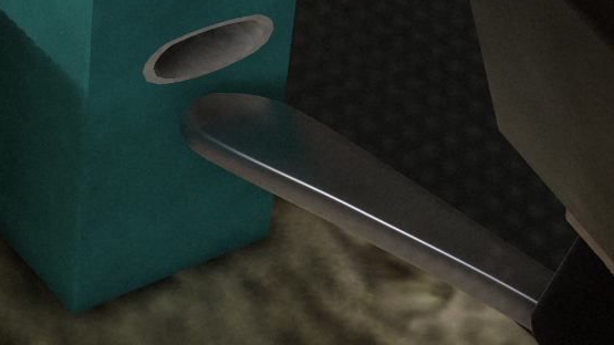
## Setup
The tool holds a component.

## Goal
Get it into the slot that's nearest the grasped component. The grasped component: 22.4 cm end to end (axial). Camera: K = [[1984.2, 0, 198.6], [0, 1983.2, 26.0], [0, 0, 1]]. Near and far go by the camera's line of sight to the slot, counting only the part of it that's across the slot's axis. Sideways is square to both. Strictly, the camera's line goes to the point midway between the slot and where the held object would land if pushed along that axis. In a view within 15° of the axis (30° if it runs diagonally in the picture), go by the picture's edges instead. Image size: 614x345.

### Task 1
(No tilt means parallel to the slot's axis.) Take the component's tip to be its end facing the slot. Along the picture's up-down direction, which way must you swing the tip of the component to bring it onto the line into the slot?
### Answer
Upward

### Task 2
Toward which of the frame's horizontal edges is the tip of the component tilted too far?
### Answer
Toward the bottom edge
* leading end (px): (200, 105)
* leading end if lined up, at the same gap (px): (226, 64)
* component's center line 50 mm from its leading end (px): (404, 227)
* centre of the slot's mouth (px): (209, 49)

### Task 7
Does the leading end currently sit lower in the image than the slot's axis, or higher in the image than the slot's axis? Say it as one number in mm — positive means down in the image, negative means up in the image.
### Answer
+7.6
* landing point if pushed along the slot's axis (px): (183, 89)
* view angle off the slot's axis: 49 degrees

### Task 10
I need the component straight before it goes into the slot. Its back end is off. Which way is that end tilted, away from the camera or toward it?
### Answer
Toward the camera.
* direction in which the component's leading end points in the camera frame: [-0.57, -0.31, 0.76]
